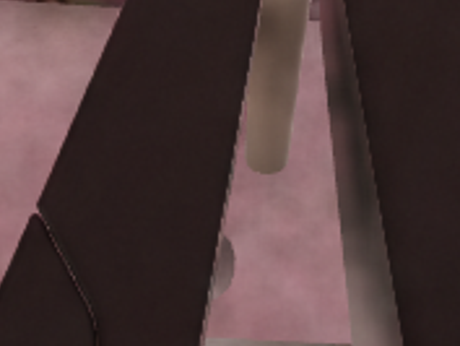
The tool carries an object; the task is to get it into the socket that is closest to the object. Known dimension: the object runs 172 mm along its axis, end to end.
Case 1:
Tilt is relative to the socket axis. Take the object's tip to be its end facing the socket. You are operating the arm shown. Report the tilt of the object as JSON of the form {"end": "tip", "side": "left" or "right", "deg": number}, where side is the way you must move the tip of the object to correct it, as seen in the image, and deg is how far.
{"end": "tip", "side": "left", "deg": 3}
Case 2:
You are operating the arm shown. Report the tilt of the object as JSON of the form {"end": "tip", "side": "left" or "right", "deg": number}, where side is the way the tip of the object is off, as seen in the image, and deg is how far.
{"end": "tip", "side": "right", "deg": 3}
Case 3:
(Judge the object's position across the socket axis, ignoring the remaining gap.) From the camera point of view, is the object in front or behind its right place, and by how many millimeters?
Behind, 1.4 mm
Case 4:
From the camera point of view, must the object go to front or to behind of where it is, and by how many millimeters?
To front, 1.4 mm
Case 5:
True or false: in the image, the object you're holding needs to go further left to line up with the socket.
True
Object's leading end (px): (266, 158)
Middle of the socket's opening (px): (194, 262)
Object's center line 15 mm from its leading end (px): (274, 75)
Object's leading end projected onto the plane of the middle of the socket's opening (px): (245, 260)
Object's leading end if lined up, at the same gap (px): (209, 160)
